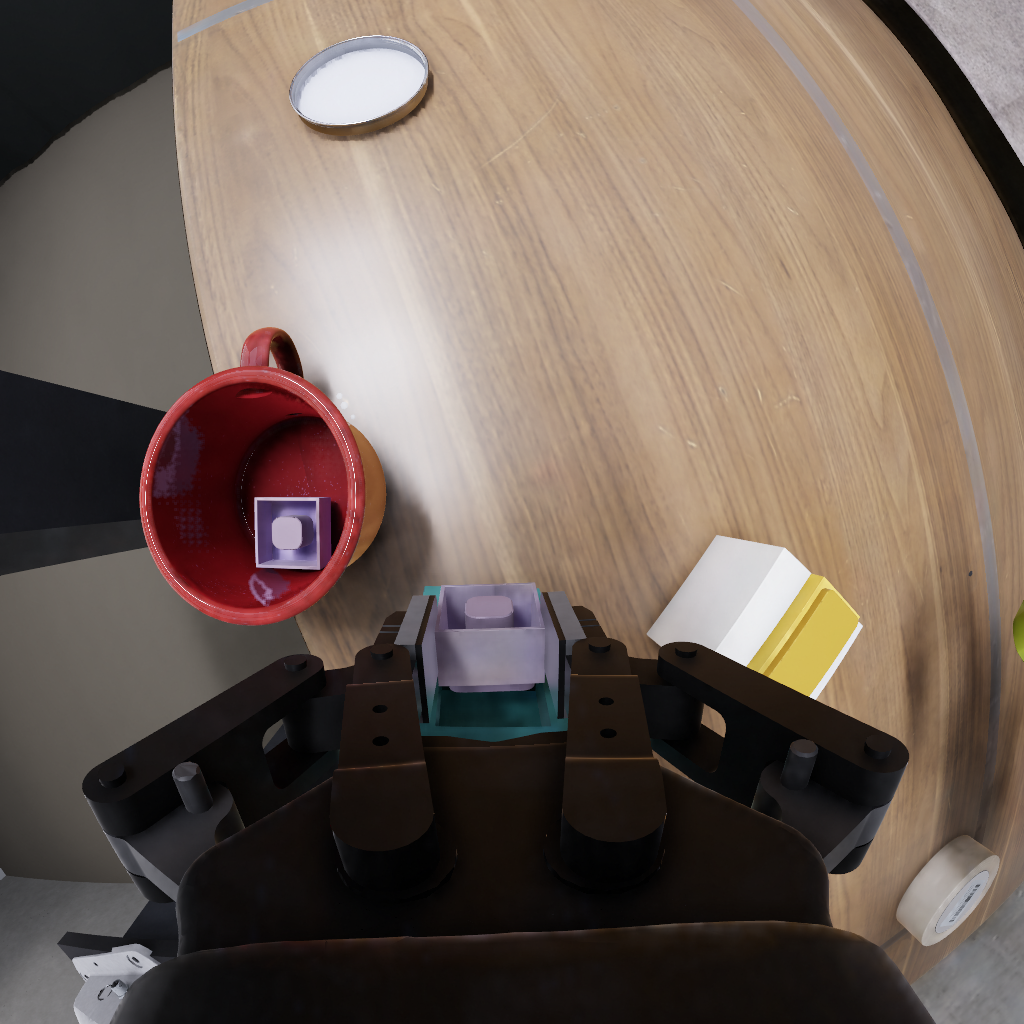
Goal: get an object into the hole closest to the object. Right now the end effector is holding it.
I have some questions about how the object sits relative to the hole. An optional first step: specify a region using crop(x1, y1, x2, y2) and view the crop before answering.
crop(380, 560, 630, 810)
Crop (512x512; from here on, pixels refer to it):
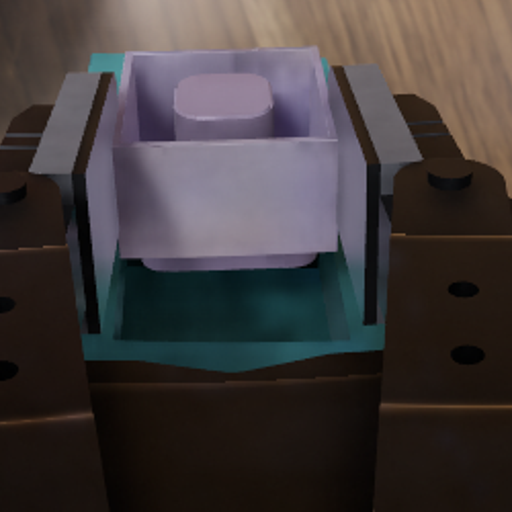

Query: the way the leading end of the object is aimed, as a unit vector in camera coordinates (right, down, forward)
[0.01, 0.96, 0.29]

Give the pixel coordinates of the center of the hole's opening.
(228, 269)

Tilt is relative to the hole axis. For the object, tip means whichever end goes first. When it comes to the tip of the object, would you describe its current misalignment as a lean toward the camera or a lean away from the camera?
Toward

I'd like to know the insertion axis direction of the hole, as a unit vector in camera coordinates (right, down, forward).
[-0.05, 0.95, 0.32]

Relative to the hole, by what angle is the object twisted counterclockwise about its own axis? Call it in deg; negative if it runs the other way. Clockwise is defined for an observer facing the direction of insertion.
-0.9

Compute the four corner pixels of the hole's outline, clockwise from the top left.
(124, 204), (324, 206), (351, 340), (113, 340)

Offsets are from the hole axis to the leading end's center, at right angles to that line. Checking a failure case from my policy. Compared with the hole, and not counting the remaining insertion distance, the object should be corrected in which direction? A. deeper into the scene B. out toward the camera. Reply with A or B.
B

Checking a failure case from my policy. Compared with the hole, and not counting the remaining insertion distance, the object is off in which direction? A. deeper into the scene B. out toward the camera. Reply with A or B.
A

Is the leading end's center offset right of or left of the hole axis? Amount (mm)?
Left, 0.4 mm

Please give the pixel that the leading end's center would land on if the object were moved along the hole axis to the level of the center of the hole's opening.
(226, 259)

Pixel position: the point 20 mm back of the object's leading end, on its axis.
(223, 114)

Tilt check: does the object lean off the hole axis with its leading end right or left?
Right

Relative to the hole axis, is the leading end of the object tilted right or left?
Right
